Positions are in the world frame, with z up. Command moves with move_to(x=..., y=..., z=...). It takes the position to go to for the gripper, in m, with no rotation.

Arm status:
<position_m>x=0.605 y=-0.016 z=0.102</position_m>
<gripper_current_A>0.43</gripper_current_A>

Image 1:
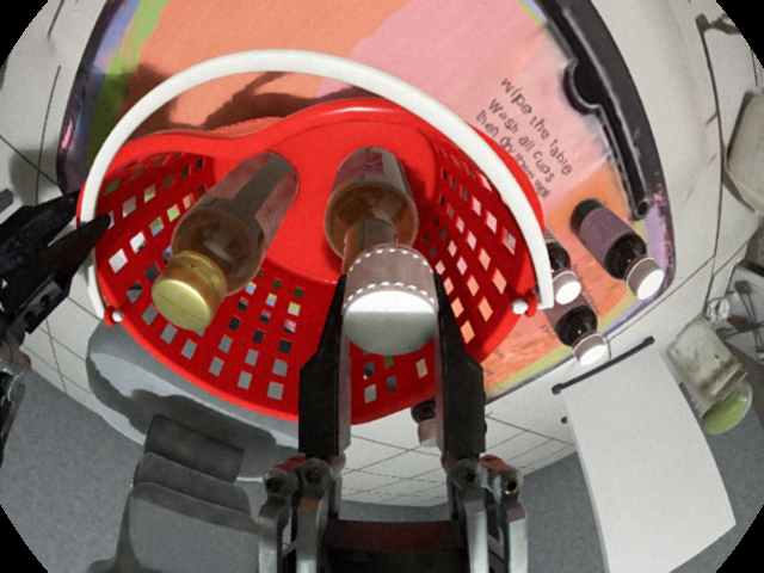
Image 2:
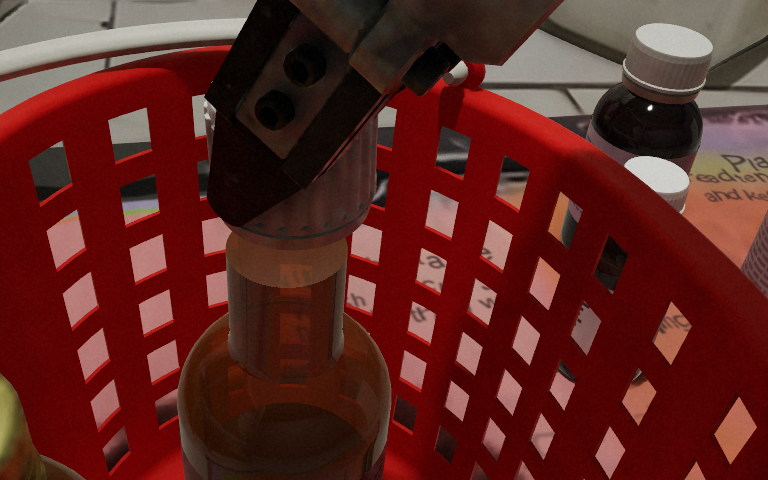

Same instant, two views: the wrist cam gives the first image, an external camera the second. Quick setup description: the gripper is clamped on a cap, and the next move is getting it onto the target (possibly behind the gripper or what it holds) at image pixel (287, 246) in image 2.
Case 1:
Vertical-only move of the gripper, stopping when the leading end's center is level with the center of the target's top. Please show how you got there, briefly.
Now at x=0.605 y=-0.016 z=0.102
Move by x=0.000 y=0.000 z=-0.006
x: 0.605 + 0.000 = 0.605
y: -0.016 + 0.000 = -0.016
z: 0.102 - 0.006 = 0.096
=> move_to(x=0.605, y=-0.016, z=0.096)

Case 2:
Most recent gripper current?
0.43 A

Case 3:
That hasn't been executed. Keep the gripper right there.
move_to(x=0.605, y=-0.016, z=0.102)
